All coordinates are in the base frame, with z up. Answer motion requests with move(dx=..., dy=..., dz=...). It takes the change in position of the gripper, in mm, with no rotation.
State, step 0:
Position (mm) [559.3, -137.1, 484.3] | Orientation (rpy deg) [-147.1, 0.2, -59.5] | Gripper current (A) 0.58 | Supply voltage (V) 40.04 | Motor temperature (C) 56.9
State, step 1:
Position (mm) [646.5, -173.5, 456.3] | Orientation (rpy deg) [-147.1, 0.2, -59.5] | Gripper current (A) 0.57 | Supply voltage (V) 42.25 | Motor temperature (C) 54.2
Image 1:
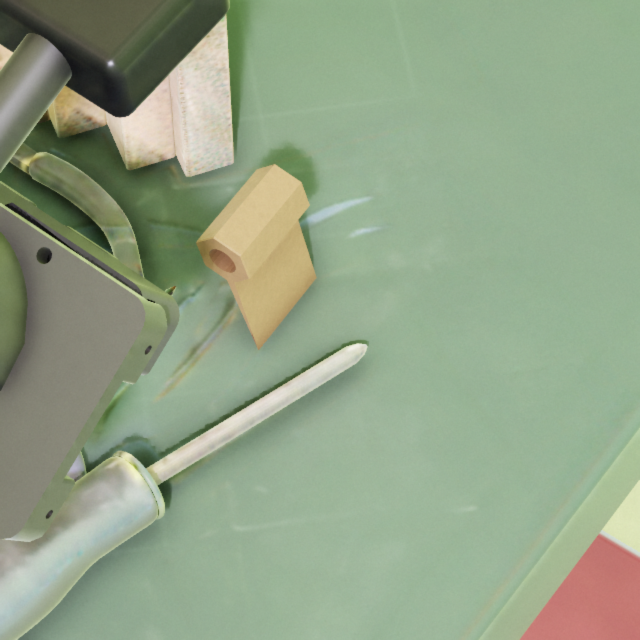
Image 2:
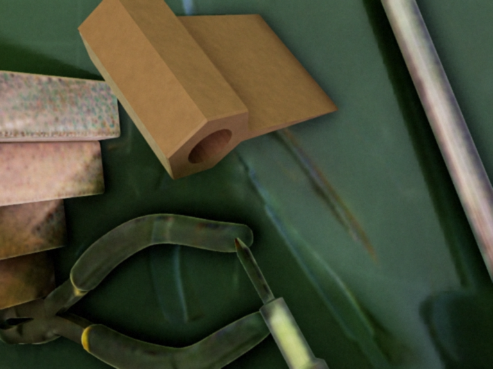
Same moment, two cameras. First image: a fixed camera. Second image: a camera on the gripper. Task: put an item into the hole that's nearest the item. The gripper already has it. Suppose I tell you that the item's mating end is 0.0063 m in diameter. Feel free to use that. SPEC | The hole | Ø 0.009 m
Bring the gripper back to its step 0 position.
move(dx=-87.2, dy=36.4, dz=28.0)
